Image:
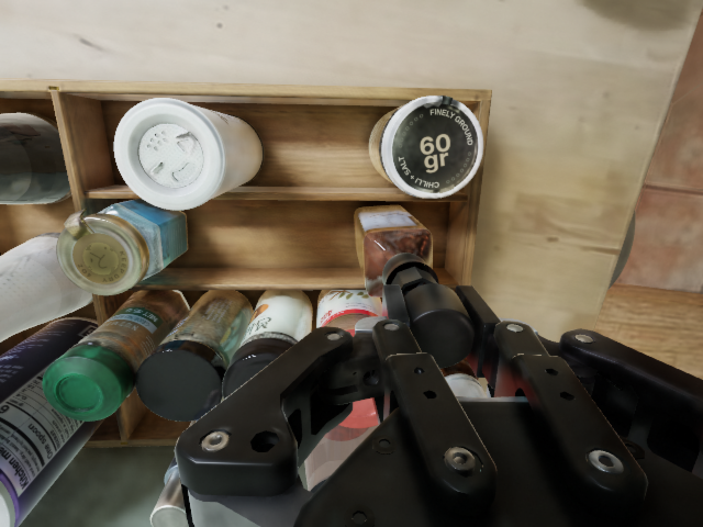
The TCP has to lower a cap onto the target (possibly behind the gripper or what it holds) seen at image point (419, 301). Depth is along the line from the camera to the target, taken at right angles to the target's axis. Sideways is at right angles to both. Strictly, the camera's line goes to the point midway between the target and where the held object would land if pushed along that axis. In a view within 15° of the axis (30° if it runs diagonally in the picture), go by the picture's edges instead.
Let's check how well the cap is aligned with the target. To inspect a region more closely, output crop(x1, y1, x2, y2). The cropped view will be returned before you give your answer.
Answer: crop(370, 230, 490, 350)
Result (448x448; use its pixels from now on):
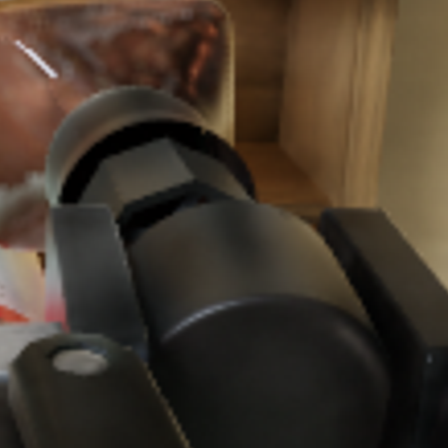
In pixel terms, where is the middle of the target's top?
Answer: (183, 267)
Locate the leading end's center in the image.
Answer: (223, 303)
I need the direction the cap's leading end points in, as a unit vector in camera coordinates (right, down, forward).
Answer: [0.00, -0.43, 0.90]
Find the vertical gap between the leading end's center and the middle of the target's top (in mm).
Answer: 9 mm
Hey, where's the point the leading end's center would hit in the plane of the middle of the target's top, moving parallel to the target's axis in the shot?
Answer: (204, 272)
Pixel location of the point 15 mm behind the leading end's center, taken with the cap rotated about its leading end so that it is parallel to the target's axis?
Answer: (260, 364)
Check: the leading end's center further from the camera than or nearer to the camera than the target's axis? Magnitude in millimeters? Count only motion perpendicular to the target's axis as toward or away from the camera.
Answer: Further, 2 mm
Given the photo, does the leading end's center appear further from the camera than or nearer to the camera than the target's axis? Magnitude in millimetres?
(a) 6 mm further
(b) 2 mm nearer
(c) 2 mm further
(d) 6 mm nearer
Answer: c
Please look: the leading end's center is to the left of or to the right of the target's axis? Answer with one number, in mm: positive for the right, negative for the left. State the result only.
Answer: 2
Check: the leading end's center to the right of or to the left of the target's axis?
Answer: Right
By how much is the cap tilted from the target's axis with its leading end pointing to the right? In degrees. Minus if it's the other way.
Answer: 6.8
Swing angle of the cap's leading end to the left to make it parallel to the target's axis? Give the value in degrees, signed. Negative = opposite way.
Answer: 6.8
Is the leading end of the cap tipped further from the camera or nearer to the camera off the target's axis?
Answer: Nearer
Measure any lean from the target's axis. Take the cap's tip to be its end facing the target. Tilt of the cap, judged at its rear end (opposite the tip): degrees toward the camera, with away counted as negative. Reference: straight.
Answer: -5.2°
